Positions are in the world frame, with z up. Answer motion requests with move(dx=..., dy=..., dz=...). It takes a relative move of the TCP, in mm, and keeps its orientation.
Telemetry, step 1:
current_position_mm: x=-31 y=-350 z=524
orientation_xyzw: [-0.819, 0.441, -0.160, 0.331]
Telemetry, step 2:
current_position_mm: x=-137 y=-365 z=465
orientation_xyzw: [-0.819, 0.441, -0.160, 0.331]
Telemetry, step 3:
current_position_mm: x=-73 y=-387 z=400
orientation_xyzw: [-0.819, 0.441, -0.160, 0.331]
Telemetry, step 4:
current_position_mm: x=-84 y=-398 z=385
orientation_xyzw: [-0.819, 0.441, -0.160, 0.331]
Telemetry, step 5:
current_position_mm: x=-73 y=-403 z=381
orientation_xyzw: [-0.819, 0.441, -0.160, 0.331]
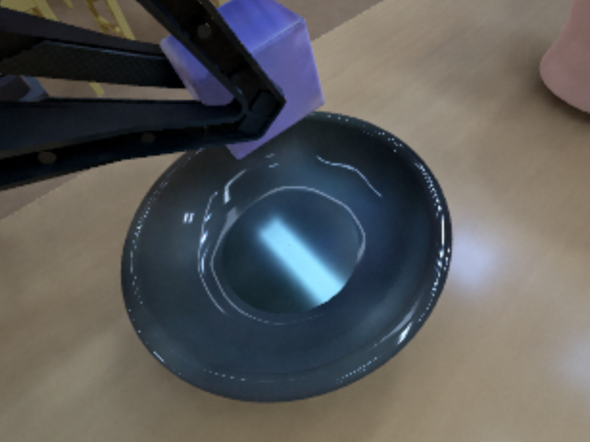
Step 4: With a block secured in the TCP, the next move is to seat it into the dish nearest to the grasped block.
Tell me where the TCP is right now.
x=-73 y=-403 z=381
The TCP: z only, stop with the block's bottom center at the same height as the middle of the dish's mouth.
move(dx=0, dy=0, dz=-12)
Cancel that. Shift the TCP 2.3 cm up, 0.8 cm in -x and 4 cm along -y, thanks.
move(dx=-8, dy=-40, dz=23)
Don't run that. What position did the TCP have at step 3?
x=-73 y=-387 z=400
